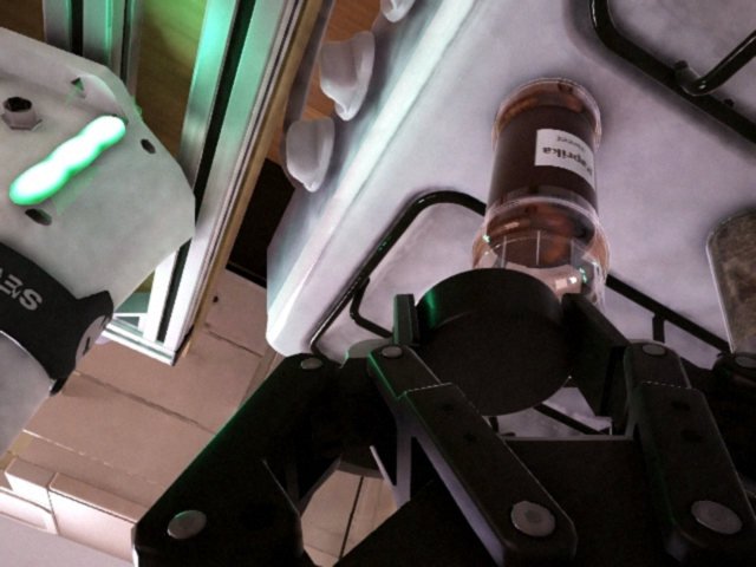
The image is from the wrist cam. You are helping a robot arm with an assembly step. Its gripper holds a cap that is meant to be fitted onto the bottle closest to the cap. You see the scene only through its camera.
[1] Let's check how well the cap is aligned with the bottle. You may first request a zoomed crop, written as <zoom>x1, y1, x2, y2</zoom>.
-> <zoom>330, 90, 730, 490</zoom>
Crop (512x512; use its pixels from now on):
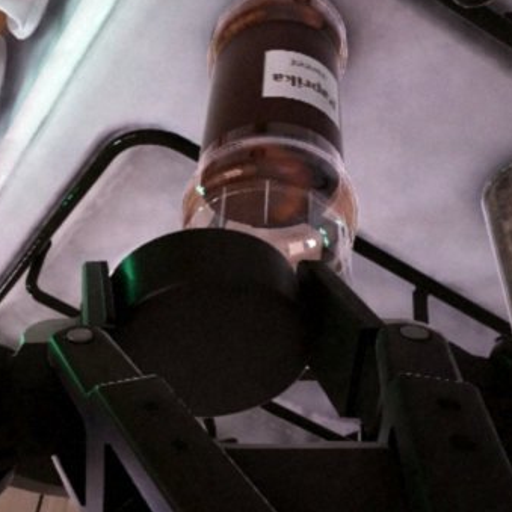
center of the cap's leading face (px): [198, 302]
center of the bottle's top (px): [262, 279]
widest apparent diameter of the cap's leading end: 196 px
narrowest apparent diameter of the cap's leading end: 137 px
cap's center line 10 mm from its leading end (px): [203, 330]
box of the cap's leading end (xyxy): [102, 226, 298, 365]
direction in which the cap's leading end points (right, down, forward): [0.04, -0.64, 0.77]
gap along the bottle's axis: 10.6 mm
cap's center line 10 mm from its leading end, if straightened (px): [194, 333]
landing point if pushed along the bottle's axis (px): [202, 271]
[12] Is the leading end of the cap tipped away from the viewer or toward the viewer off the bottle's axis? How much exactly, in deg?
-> away, 8 deg
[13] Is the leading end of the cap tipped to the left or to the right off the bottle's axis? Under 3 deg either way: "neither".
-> left
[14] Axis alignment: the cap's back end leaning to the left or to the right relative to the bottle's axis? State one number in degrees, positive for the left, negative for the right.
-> -12
